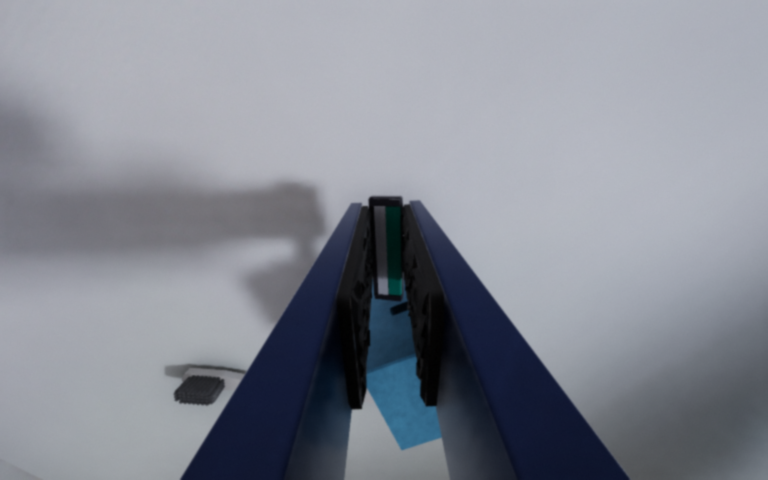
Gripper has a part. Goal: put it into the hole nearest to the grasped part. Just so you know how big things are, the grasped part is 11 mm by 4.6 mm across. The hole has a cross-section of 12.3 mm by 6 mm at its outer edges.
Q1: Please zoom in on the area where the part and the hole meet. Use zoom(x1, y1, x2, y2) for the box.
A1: zoom(270, 180, 470, 380)
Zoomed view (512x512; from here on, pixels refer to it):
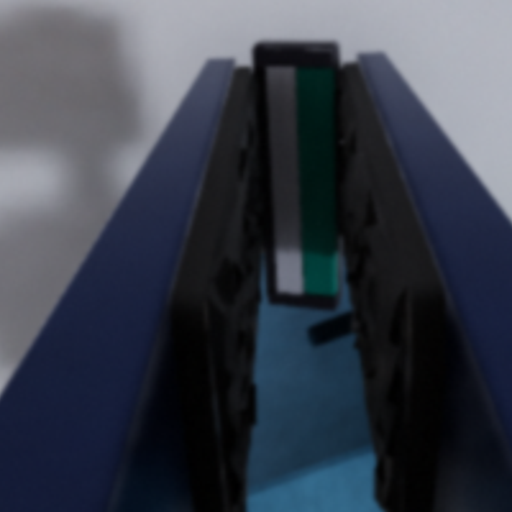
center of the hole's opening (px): [345, 323]
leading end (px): [304, 300]
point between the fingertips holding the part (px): [299, 152]
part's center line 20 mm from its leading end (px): [299, 176]
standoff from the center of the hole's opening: 6.5 mm
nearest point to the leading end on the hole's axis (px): [330, 288]
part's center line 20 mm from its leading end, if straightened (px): [249, 182]
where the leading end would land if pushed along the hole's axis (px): [320, 336]
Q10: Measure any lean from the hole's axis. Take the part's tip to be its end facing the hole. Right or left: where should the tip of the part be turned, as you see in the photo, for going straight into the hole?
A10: right
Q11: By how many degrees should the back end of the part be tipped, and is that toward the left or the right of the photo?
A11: 19°, toward the left.
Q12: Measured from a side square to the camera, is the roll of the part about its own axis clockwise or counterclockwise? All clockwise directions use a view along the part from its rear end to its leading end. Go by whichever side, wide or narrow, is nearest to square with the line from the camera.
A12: clockwise
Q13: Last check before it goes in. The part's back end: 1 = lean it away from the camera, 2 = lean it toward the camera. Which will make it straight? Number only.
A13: 1
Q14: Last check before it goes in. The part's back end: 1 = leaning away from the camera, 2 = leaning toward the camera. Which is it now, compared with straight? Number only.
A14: 2
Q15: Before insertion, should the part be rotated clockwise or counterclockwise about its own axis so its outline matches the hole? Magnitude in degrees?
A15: 16 degrees counterclockwise
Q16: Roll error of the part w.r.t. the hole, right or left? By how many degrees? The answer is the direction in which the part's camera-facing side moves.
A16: 16 degrees left
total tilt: 21 degrees
